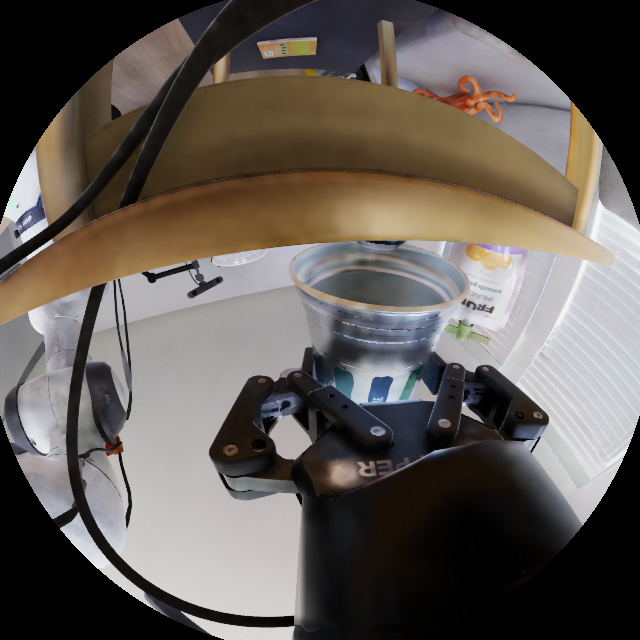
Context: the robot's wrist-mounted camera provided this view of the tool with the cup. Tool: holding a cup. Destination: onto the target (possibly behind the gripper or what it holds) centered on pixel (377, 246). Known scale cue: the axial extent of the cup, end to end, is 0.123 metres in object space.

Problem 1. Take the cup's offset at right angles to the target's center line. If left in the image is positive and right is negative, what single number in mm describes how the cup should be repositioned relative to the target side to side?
+3 mm
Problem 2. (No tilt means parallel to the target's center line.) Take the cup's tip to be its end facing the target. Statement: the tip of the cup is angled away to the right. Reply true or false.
false
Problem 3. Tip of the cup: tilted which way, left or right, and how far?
2° to the left
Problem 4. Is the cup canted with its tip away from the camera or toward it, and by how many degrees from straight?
Tip away from the camera, 2°
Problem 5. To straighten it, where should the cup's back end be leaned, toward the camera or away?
It should be leaned away from the camera.
